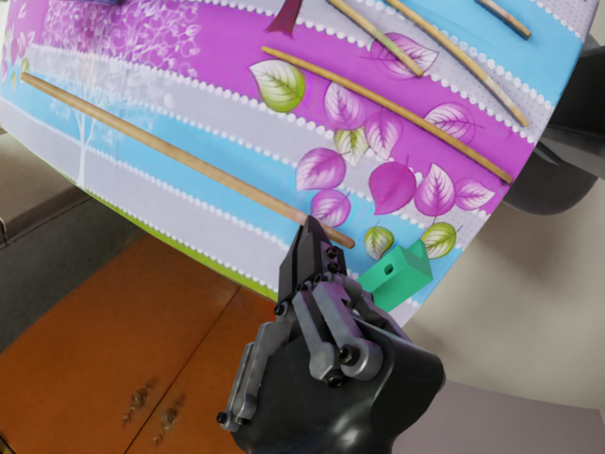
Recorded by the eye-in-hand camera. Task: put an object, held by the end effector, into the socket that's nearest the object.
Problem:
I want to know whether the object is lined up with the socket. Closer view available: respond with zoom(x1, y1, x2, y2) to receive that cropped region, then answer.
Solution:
zoom(290, 190, 400, 300)
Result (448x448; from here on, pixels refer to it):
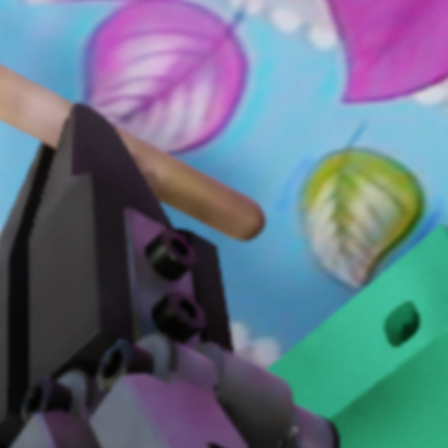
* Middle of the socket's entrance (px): (401, 323)
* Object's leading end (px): (258, 226)
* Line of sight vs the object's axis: 54°
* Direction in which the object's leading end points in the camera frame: [0.80, 0.41, 0.44]
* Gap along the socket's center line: 3.08 cm
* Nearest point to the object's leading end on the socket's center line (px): (282, 260)
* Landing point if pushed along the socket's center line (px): (376, 290)
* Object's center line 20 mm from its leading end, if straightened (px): (168, 178)

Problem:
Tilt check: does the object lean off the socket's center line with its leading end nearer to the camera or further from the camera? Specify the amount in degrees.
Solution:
1° nearer

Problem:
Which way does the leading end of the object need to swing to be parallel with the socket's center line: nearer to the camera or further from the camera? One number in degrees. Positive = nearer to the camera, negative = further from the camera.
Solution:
-1

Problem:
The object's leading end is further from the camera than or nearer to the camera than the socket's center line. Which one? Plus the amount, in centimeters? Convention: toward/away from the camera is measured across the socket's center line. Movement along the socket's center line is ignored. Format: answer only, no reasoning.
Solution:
0.97 cm further

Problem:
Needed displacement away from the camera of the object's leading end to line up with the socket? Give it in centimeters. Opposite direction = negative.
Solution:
-0.97
